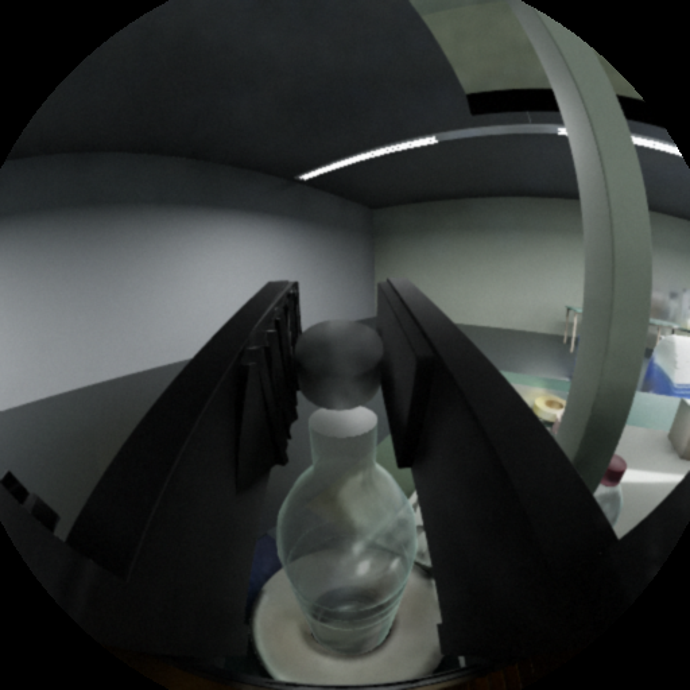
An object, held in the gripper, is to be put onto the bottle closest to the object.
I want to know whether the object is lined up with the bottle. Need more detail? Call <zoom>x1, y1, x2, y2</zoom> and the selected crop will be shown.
<zoom>240, 290, 420, 470</zoom>
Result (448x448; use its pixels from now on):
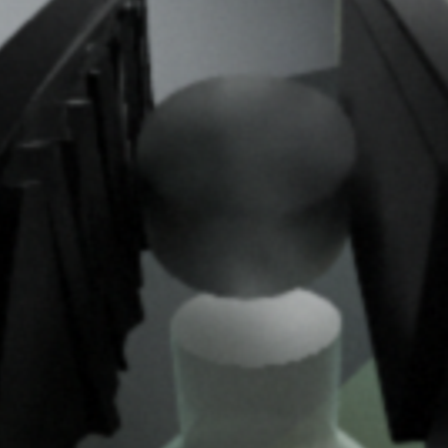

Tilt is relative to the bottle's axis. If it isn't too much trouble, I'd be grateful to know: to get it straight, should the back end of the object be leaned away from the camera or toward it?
Away

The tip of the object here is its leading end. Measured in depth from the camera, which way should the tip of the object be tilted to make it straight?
Toward the camera

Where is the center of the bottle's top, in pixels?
(255, 320)

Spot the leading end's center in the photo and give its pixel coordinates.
(247, 222)

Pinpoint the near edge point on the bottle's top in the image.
(257, 367)

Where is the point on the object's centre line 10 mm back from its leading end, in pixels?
(246, 161)

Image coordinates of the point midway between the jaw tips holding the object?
(244, 83)

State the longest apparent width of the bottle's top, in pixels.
171 px

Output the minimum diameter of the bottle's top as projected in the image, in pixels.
82 px

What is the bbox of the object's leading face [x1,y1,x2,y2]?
[145, 154, 348, 305]

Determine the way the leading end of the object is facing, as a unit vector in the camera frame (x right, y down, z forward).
[0.00, 0.77, 0.64]

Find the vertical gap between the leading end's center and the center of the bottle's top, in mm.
14 mm

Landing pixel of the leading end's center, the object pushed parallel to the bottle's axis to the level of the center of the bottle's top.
(250, 320)
